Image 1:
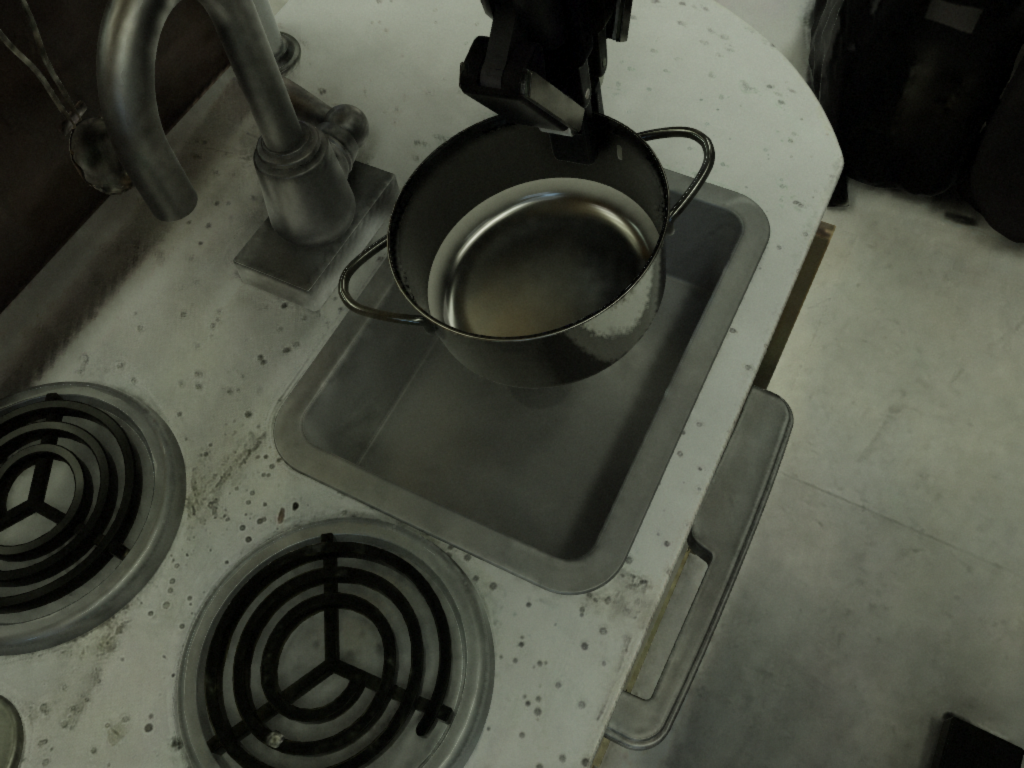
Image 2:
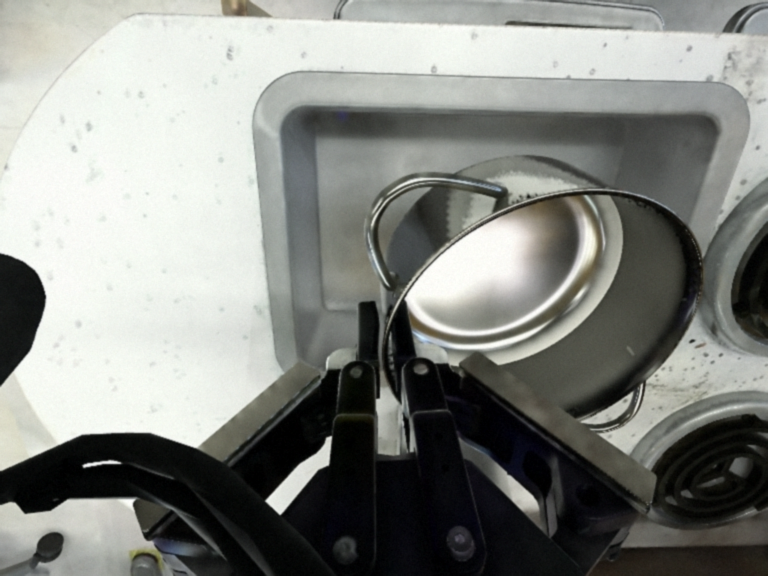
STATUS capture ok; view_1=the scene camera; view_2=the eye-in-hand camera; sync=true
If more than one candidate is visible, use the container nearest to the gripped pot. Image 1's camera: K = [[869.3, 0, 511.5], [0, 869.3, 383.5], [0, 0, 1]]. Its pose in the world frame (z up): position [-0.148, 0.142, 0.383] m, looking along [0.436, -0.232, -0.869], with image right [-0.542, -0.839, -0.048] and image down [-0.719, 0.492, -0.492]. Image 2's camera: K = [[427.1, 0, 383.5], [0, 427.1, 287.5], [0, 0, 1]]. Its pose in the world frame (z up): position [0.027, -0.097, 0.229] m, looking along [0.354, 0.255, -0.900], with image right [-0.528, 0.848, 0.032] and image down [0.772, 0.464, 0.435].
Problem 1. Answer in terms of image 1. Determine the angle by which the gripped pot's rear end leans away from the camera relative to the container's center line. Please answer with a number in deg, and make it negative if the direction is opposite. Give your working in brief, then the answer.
If it were straight, the gripped pot would be seen about 36° from end-on
It's seen about 36° from end-on
Its rear end leans 36 - 36 = 0°
=> 0

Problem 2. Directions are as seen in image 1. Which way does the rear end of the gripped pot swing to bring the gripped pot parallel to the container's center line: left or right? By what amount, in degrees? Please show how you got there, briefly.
Leading end at (549, 290)
50 mm back along its center line: (528, 229)
If it were straight, that would be at (548, 226)
The difference has a component of 19.6 px left
At about 2.21 px/mm, that's 19.6 / 2.21 = 8.9 mm
Its rear end leans asin(8.9 / 50) = 10° that way, so its leading end points right
=> Right, 10°

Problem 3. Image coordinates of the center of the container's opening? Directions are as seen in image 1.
(534, 318)

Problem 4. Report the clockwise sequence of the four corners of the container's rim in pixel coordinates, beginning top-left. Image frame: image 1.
(497, 131), (750, 214), (584, 570), (290, 434)

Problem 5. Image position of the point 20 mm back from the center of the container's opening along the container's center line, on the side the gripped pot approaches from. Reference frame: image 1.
(533, 296)

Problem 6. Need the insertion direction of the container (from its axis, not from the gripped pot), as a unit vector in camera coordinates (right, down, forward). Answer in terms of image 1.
[0.05, 0.49, 0.87]

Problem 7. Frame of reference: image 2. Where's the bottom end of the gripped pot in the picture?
(492, 262)

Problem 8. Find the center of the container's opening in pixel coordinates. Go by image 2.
(486, 258)

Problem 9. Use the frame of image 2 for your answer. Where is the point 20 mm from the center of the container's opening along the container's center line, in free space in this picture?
(495, 272)

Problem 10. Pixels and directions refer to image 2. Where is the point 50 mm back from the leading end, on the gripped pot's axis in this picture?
(531, 323)

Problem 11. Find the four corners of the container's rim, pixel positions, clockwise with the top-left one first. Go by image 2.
(276, 104), (727, 114), (638, 371), (297, 371)

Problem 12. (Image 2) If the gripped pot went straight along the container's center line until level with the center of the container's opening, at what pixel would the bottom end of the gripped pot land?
(481, 246)

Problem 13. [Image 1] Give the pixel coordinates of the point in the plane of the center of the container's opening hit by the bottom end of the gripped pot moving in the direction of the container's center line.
(549, 317)

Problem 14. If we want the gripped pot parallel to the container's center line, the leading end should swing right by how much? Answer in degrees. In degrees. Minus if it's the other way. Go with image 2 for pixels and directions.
+5

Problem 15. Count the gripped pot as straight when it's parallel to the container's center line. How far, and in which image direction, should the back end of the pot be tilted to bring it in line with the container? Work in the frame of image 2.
5° to the left
